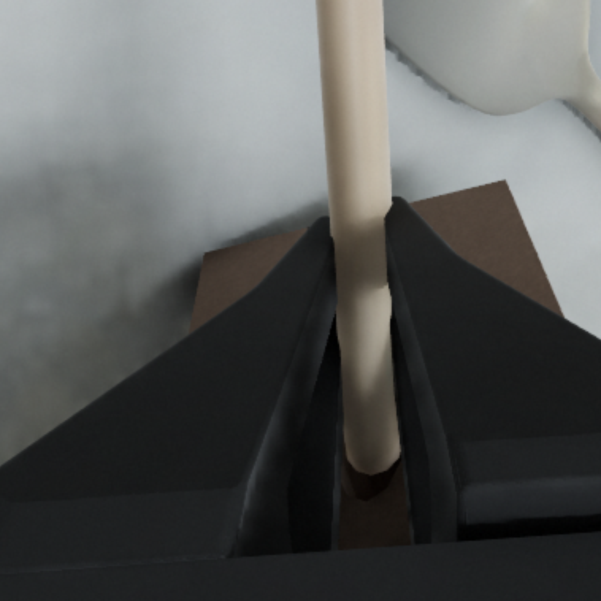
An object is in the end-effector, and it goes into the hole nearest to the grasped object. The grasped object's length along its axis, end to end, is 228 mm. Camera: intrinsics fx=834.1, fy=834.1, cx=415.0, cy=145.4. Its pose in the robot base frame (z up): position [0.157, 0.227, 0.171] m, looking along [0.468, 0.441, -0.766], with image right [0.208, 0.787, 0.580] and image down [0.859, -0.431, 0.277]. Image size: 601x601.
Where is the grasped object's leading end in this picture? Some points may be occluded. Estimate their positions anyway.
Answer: (374, 449)
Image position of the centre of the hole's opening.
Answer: (371, 429)
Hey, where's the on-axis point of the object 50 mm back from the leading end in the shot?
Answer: (356, 137)
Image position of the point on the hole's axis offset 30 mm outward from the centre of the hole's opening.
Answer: (322, 284)
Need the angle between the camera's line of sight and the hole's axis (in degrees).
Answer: 45 degrees
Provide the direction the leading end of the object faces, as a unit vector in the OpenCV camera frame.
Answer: [0.04, 0.97, 0.25]
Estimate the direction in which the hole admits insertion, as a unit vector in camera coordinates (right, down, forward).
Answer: [0.21, 0.86, 0.47]
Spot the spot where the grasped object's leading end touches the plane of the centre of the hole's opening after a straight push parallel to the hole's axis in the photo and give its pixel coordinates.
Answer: (376, 453)
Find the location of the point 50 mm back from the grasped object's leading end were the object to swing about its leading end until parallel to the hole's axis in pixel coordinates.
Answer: (284, 179)
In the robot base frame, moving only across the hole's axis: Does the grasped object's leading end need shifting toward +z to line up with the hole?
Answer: No
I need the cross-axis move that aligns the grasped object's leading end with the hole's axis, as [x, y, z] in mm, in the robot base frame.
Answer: [0.0, 2.2, -4.7]
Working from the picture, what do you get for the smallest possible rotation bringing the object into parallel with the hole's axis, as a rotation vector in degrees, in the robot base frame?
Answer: [0, 6, 16]
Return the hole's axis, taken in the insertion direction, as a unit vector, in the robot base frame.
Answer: [1.00, 0.00, 0.00]
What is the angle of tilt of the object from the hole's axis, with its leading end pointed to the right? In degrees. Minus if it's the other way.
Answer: -13
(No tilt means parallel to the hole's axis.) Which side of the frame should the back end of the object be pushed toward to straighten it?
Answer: Left
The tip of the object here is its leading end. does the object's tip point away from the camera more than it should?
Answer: no
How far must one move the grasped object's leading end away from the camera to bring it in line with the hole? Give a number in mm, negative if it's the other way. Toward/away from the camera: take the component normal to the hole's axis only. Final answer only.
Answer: 5
